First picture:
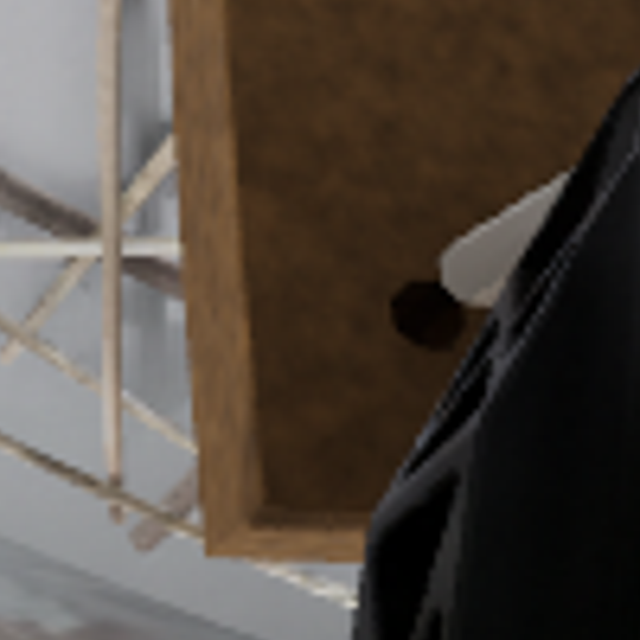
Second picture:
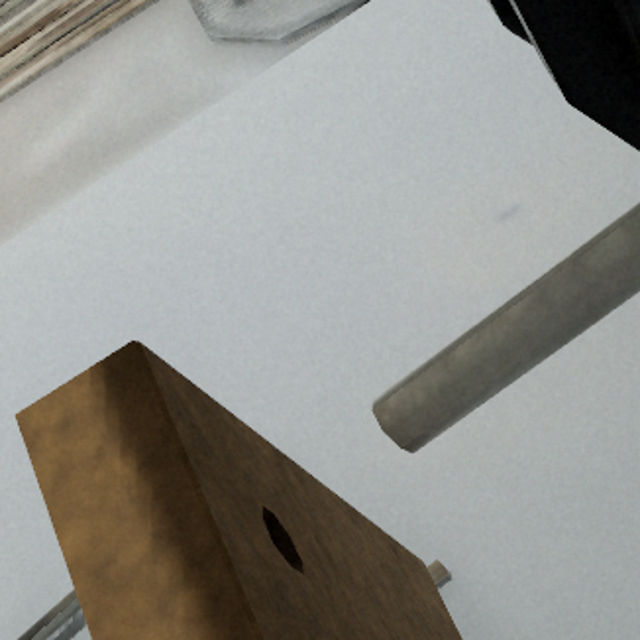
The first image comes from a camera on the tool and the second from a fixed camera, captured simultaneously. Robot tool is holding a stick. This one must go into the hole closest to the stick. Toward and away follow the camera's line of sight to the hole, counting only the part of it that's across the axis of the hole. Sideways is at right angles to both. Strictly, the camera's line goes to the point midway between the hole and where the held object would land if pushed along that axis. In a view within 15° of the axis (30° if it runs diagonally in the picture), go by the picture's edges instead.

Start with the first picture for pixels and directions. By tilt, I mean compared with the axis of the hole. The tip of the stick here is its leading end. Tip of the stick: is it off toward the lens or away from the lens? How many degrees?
Away from the lens, 8.3°

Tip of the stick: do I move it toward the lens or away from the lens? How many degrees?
Toward the lens, 8.3°

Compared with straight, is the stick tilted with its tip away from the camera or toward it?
It's tilted with its tip away from the camera.

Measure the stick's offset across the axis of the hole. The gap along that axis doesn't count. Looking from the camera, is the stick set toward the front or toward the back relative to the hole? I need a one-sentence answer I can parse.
It is set toward the front.

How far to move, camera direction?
5 mm away from the camera.
